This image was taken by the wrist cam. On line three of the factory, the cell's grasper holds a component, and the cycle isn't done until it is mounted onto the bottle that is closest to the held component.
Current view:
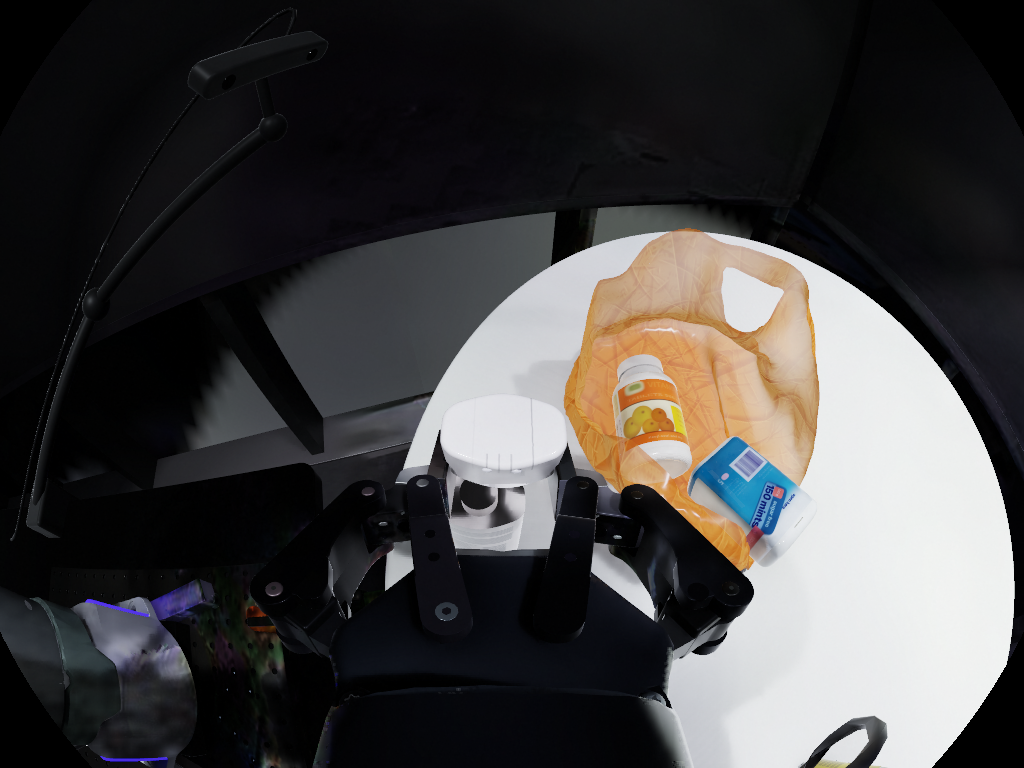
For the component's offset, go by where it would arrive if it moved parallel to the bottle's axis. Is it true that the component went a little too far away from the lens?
Yes
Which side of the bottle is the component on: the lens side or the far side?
the far side
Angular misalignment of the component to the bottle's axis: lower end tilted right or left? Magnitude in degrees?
Left, 1°
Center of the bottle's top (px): (478, 491)
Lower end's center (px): (502, 452)
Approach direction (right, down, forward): [-0.03, 0.58, 0.81]
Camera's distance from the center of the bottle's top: 18.7 cm
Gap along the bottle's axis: 31 mm
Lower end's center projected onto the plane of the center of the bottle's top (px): (502, 480)
